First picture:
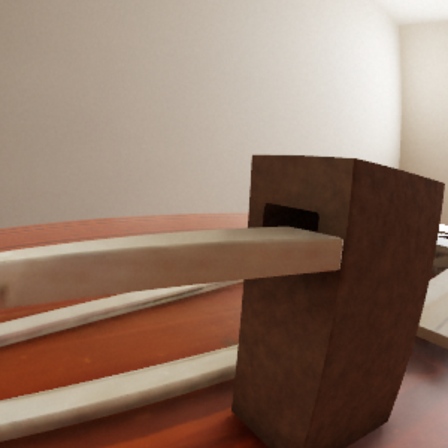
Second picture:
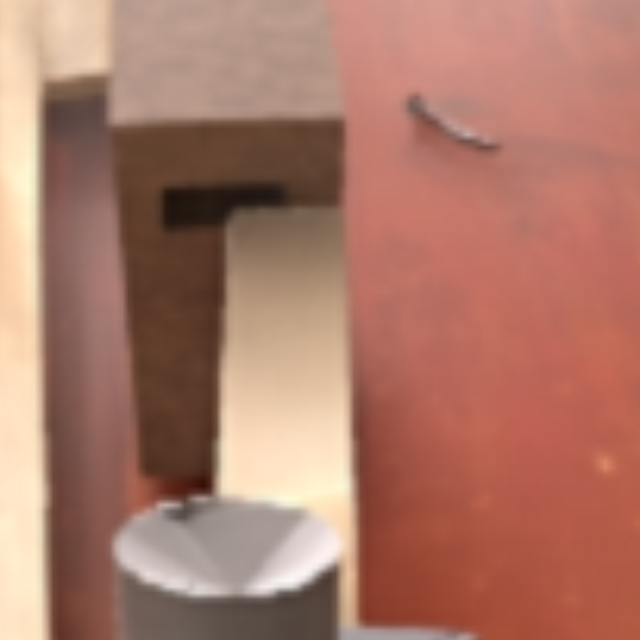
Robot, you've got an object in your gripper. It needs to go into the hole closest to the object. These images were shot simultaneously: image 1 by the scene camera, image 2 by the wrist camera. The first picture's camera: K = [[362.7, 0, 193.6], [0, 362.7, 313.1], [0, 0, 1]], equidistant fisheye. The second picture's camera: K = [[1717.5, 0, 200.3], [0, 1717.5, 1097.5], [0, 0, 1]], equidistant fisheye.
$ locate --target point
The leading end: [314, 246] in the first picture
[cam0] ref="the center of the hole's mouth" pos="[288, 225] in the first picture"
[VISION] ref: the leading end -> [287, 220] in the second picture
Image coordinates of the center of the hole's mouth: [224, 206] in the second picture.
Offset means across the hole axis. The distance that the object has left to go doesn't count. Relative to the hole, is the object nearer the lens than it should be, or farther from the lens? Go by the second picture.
Farther
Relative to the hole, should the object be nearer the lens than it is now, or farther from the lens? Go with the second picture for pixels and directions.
Nearer
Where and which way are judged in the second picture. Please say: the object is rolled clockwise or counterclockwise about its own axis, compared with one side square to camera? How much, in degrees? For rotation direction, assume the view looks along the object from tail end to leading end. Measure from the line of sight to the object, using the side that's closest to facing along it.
counterclockwise, 2 degrees
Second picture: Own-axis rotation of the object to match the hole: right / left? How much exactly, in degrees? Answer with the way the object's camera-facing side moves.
right, 2 degrees
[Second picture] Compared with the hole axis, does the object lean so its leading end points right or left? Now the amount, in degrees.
right, 4 degrees
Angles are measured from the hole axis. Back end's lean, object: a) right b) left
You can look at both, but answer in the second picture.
b
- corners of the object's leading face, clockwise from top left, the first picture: [290, 225], [345, 238], [341, 271], [288, 254]
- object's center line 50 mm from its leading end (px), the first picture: [54, 265]
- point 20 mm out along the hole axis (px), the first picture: [210, 227]
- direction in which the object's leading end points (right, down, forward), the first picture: [0.91, -0.13, 0.40]
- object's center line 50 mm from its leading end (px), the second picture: [286, 473]
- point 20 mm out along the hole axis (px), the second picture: [229, 298]
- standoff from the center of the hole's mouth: 0.3 mm
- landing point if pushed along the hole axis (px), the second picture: [286, 219]
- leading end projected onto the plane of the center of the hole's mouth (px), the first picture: [315, 246]
